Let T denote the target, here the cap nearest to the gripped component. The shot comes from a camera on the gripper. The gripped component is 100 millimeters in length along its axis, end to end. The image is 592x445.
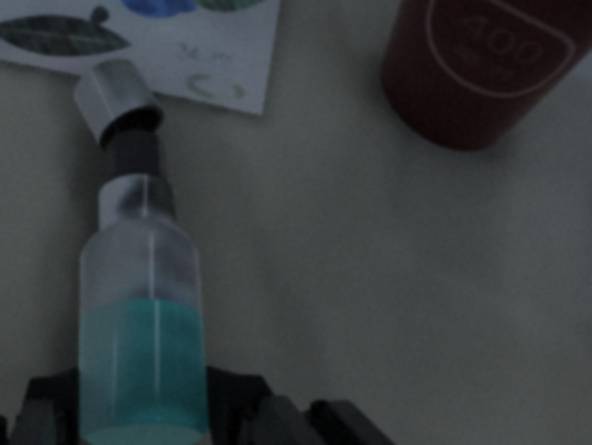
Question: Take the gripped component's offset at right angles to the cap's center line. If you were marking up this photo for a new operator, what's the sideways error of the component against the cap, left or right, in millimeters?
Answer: Left, 2 mm

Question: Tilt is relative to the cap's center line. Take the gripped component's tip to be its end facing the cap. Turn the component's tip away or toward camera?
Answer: toward

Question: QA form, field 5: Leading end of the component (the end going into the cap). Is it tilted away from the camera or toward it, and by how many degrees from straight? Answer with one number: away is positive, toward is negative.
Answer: 12.8°

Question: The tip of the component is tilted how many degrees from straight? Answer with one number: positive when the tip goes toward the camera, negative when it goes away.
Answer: -12.8°

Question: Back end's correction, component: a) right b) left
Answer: a
